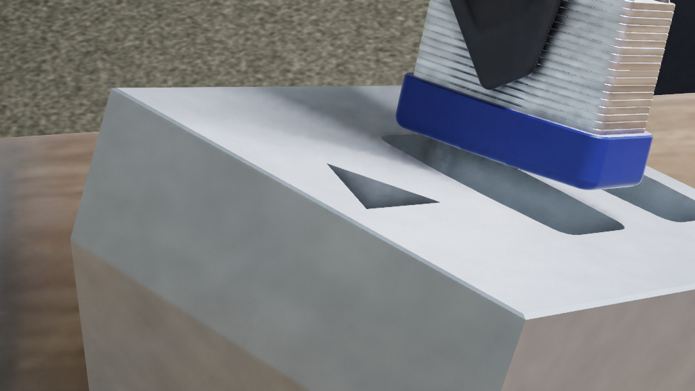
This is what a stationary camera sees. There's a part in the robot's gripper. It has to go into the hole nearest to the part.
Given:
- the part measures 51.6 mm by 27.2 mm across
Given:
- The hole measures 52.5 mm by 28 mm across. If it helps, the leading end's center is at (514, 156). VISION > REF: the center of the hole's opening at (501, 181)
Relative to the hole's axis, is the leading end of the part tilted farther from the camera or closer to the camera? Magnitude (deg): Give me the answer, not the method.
Closer, 3.7 deg

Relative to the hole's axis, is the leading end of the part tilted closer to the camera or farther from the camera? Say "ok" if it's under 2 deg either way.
Closer

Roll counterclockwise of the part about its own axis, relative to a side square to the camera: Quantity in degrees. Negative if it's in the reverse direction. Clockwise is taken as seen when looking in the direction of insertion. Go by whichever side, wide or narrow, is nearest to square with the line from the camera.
-30.9

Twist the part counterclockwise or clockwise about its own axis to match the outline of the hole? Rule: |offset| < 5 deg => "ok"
ok

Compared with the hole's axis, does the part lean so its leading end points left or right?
Right

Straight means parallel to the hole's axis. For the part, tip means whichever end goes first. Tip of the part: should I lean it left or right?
Left.

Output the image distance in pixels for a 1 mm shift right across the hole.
4.7

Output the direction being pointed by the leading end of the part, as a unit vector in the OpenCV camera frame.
[-0.20, 0.96, 0.21]

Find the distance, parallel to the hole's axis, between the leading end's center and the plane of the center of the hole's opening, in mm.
5.9 mm

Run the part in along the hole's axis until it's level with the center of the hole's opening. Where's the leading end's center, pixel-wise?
(506, 181)
